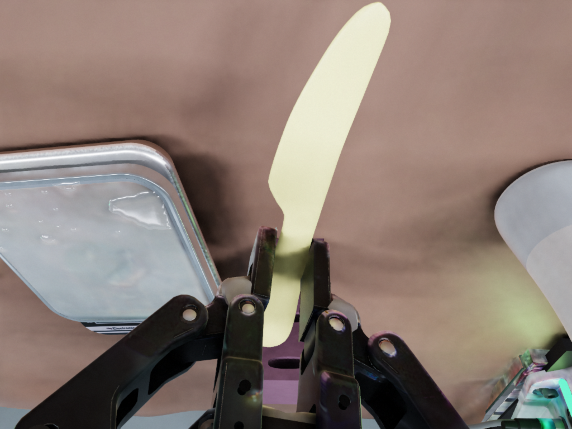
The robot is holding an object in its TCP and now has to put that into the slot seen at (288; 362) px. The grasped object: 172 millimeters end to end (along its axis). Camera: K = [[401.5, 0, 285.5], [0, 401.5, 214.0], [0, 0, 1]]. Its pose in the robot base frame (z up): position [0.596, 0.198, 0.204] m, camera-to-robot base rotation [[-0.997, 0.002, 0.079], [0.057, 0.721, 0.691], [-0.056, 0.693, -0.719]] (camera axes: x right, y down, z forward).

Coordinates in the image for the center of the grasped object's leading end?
(263, 344)
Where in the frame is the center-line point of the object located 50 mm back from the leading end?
(282, 285)
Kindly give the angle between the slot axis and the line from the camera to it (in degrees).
26 degrees
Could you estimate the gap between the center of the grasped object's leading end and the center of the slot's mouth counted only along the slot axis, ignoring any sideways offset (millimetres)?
21.1 mm
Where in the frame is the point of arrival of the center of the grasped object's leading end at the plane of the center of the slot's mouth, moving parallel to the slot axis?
(267, 362)
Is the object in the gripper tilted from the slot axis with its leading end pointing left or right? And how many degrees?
Left, 16 degrees
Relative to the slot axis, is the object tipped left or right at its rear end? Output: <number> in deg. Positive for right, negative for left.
16
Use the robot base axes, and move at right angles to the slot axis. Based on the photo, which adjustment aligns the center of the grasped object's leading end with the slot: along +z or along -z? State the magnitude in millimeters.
-z, 0.5 mm
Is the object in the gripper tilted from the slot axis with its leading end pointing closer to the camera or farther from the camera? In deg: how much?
Closer, 1 degree
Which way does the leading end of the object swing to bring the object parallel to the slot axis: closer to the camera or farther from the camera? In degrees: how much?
Farther, 1 degree
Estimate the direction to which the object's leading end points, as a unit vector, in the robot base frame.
[0.26, 0.96, 0.08]
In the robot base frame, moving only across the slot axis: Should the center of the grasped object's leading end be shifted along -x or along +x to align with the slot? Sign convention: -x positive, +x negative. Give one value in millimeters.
12.5
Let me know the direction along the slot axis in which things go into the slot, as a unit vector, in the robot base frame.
[0.00, 1.00, 0.00]
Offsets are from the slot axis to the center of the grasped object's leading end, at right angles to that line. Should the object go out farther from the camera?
No
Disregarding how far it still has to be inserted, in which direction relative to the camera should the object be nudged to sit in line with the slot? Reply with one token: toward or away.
toward
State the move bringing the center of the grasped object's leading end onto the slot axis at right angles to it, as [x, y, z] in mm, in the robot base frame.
[-12.5, 0.0, -0.5]
